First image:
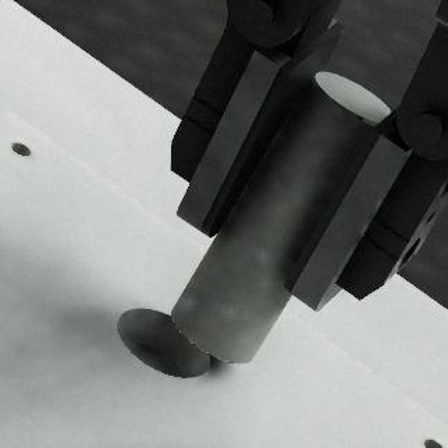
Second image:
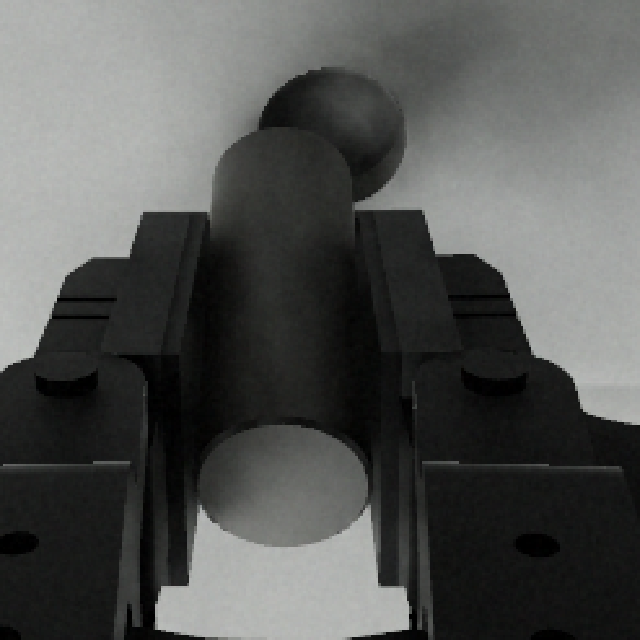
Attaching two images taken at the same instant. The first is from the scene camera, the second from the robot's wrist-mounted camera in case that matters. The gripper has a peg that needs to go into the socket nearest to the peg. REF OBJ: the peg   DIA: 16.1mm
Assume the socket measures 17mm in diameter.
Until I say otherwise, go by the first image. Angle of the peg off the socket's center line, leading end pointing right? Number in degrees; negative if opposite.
-1
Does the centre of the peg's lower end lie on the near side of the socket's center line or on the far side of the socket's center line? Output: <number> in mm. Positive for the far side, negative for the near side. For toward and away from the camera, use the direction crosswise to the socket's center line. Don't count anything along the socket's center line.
+2.9
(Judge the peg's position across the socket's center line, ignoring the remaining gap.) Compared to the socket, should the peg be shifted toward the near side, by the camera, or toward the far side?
Toward the near side, 2.9 mm.
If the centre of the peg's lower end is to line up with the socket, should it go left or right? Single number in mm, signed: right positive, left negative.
-6.4
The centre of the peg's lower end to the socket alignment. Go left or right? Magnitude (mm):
6.4 mm left
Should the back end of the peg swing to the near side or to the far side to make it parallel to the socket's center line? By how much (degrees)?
10° to the near side
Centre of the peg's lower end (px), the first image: (211, 336)
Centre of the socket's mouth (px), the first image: (164, 342)
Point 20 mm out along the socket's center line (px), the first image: (214, 253)
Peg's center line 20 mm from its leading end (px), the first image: (268, 241)
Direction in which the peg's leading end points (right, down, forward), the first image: [-0.47, 0.81, 0.34]
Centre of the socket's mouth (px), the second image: (331, 138)
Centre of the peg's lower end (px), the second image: (282, 183)
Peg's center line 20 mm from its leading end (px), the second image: (282, 288)
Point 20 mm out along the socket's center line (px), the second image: (334, 209)
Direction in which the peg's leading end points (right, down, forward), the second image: [0.04, -0.55, 0.83]
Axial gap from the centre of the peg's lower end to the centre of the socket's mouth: 3.8 mm
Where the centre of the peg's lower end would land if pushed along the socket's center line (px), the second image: (282, 171)
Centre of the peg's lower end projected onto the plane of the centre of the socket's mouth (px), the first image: (201, 353)
